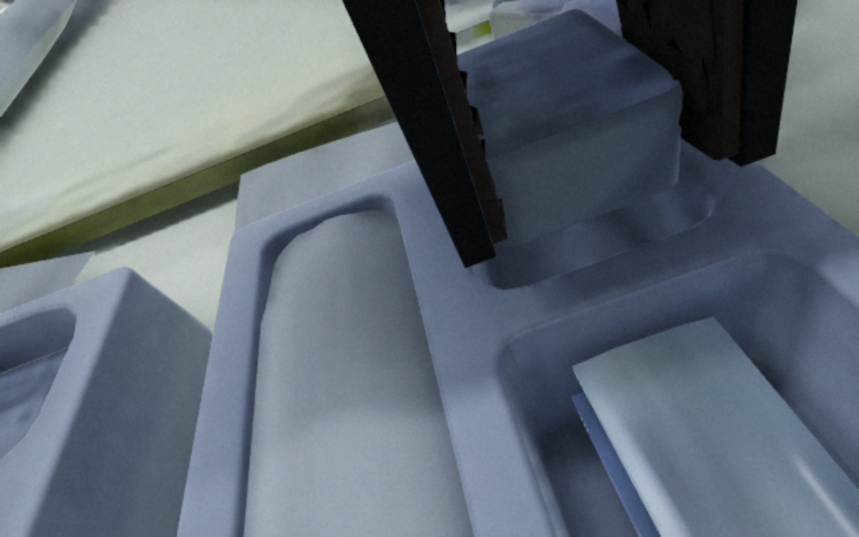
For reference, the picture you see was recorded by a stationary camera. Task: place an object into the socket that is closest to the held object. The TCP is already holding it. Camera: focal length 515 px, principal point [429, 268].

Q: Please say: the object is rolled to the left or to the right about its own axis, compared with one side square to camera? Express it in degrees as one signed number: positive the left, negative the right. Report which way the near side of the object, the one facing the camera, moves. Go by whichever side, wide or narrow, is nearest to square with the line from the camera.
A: -17

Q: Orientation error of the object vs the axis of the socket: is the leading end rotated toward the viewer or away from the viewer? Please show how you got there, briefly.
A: If it were straight, the object would be seen about 55° from end-on
It's seen about 53° from end-on
Its tail end leans 55 - 53 = 2° toward the viewer, so its leading end points away from the viewer
=> Away

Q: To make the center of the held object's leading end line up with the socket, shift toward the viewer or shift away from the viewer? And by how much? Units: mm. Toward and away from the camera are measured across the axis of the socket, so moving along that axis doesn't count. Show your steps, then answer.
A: Leading end at [551, 167], socket at [561, 187]
Gap along the axis ≈ 3.5 mm
Pushed straight in, it lands at [554, 184]
Its miss has a component of 4.5 px away from the viewer
Scale that way ≈ 3.6 px/mm
Offset = 4.5 / 3.6 = 1.2 mm
=> 1.2 mm toward

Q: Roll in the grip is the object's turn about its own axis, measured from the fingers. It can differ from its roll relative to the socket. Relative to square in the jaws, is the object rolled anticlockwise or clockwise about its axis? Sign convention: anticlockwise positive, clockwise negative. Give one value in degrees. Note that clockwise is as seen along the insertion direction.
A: 1

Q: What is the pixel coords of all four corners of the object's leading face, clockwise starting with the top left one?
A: [451, 149], [588, 96], [684, 191], [503, 259]

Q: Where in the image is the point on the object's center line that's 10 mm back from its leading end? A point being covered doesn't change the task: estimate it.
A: [543, 115]

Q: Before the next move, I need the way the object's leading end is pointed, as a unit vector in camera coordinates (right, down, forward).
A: [0.29, 0.66, 0.70]

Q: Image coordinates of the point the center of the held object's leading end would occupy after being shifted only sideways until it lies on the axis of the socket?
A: [558, 170]
